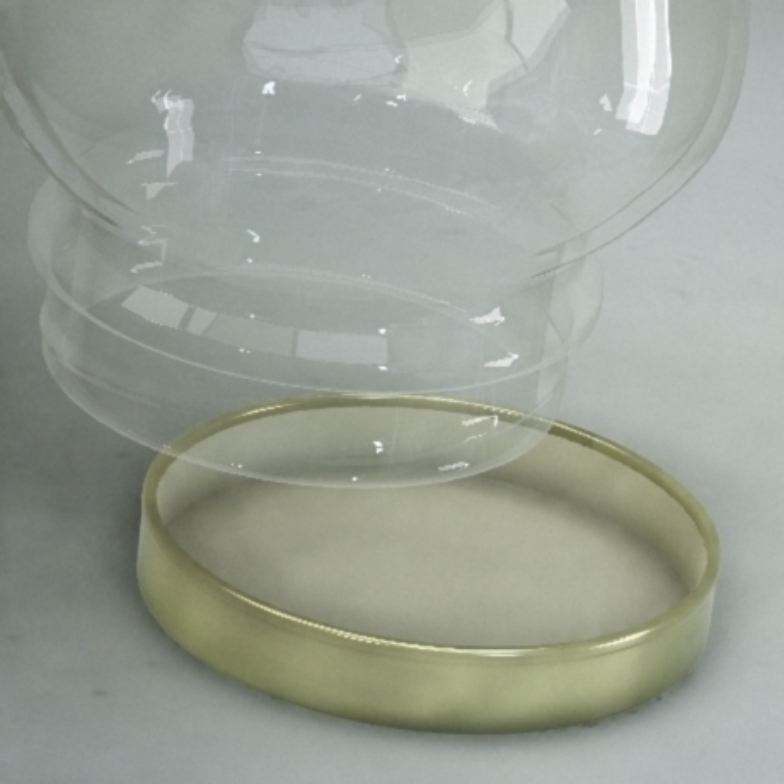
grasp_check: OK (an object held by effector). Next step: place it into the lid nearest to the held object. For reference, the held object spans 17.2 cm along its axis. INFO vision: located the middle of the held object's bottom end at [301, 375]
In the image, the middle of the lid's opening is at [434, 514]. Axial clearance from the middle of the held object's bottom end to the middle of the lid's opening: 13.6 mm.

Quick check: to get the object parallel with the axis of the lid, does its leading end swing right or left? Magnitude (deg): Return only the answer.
1 degree right

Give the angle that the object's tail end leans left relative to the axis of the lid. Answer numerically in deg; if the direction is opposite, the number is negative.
-1

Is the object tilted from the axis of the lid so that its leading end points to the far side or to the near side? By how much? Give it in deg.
0 degrees

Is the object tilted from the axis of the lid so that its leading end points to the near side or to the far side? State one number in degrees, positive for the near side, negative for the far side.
0

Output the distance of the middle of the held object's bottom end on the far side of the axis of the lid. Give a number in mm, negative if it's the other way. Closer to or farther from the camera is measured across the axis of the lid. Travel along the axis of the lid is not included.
3.6

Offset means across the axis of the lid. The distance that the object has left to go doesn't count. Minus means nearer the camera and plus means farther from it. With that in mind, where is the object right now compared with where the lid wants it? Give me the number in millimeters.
+3.6 mm
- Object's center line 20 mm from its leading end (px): [322, 211]
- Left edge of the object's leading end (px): [42, 339]
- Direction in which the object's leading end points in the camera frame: [-0.15, 0.89, 0.43]
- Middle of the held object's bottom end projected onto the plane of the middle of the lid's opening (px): [289, 483]
